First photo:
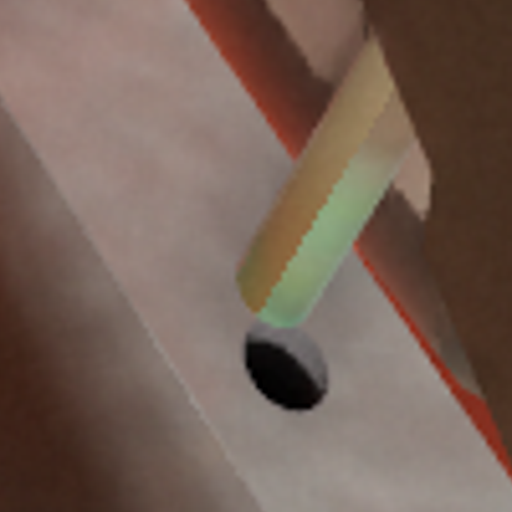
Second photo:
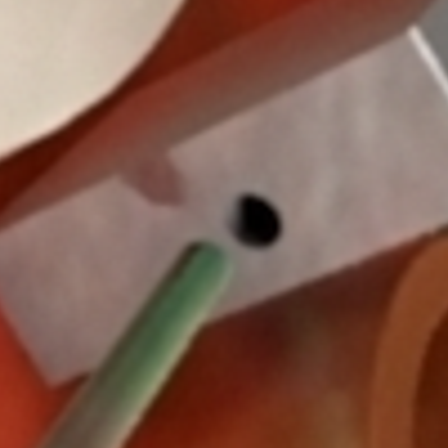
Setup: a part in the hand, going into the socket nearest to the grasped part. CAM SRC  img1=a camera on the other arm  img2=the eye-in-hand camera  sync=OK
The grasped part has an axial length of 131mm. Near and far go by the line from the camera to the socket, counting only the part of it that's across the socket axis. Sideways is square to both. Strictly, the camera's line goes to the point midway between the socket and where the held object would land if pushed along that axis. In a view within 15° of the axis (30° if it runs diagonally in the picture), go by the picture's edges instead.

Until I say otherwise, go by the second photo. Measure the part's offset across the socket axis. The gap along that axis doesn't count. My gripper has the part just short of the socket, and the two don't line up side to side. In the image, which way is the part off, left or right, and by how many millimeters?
Left, 1.3 mm
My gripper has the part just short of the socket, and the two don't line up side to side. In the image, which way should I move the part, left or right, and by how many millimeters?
Right, 1.3 mm
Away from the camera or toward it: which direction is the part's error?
Away from the camera.
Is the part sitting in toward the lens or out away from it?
out
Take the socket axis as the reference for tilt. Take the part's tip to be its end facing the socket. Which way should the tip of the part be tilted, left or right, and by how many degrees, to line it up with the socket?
Right, 3 degrees
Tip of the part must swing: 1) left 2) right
2
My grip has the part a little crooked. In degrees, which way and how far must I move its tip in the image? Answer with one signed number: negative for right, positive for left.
-3°
